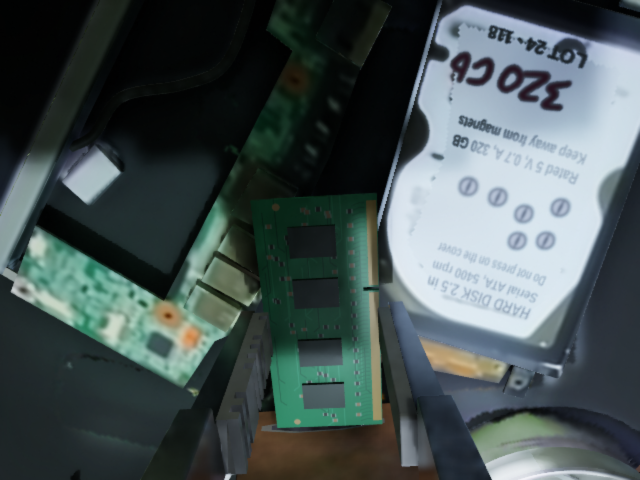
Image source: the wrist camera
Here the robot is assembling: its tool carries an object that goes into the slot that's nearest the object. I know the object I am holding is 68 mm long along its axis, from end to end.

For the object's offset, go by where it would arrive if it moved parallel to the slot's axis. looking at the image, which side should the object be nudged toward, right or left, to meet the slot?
left

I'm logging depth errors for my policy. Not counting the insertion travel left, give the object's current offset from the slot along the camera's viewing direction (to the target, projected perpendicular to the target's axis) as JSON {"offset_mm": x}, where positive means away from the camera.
{"offset_mm": -5.1}

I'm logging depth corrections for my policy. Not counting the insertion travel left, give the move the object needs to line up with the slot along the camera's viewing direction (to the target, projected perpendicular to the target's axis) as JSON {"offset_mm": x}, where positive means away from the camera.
{"offset_mm": 5.1}

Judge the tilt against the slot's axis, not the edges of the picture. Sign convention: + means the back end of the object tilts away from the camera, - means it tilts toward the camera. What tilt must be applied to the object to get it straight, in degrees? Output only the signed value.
-12

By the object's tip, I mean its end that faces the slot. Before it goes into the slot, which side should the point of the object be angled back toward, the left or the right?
It should be angled back toward the right.

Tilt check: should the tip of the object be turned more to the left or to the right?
right
